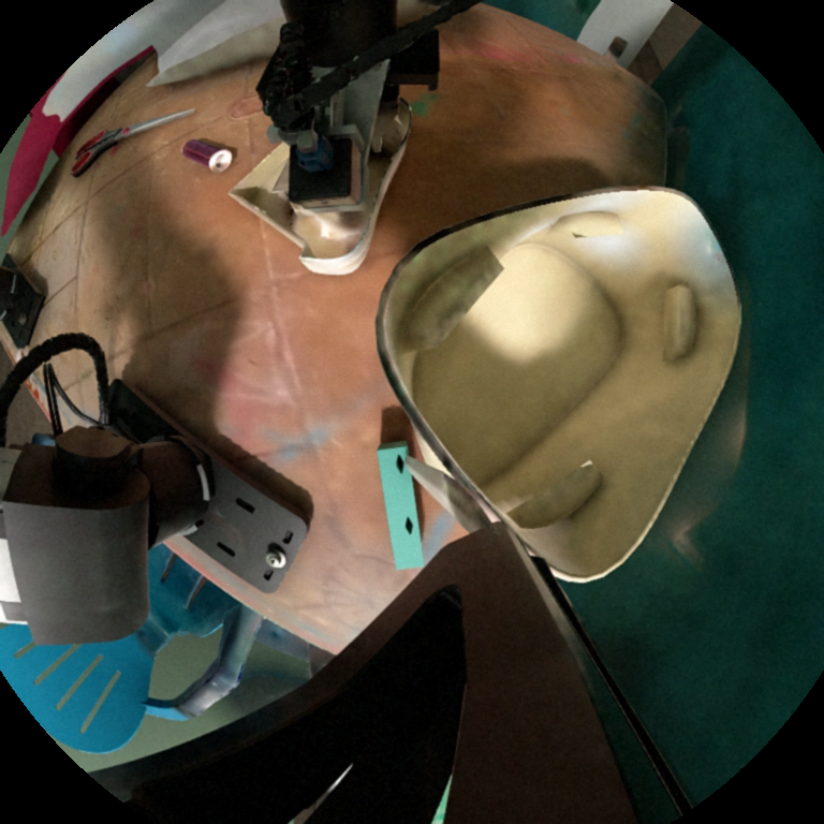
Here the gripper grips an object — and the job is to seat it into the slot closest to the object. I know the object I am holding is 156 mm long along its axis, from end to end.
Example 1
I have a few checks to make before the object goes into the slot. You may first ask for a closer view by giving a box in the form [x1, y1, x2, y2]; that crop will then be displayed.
[350, 390, 460, 500]
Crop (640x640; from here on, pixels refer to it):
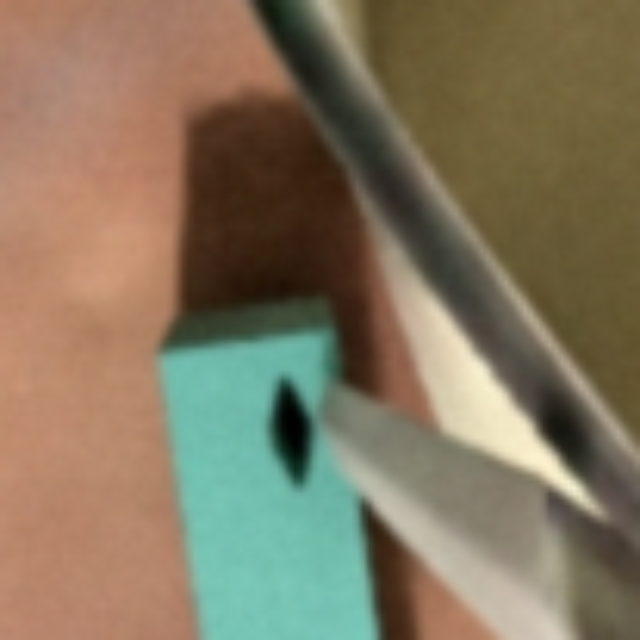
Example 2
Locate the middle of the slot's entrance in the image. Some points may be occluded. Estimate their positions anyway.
[291, 433]
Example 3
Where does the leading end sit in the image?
[327, 416]
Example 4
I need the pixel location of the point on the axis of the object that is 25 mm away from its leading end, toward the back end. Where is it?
[359, 446]
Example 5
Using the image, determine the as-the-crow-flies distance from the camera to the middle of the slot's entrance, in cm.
19.0 cm
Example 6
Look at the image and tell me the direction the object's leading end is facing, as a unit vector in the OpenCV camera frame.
[-0.12, 0.05, 0.99]
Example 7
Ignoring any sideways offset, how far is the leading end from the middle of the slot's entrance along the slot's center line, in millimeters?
Can't tell exactly from nearly end-on: roughly 0 to 10 mm. A look from the side would settle it.
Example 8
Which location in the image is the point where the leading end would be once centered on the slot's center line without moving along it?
[291, 436]
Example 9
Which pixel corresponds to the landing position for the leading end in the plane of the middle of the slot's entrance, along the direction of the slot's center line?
[327, 413]
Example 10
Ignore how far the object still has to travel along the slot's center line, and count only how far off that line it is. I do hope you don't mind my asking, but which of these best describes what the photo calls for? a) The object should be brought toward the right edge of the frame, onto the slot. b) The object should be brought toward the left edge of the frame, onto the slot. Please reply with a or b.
b
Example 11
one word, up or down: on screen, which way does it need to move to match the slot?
down
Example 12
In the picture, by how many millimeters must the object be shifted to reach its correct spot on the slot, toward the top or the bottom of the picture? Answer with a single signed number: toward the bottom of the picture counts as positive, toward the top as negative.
+1.9 mm
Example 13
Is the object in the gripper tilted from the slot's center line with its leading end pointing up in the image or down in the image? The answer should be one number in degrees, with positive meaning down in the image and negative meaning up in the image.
4
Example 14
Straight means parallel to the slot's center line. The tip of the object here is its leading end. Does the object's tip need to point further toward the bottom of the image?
No
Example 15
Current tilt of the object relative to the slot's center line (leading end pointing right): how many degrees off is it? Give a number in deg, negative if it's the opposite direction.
-5
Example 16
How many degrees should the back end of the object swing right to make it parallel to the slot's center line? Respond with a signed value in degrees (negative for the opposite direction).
-5
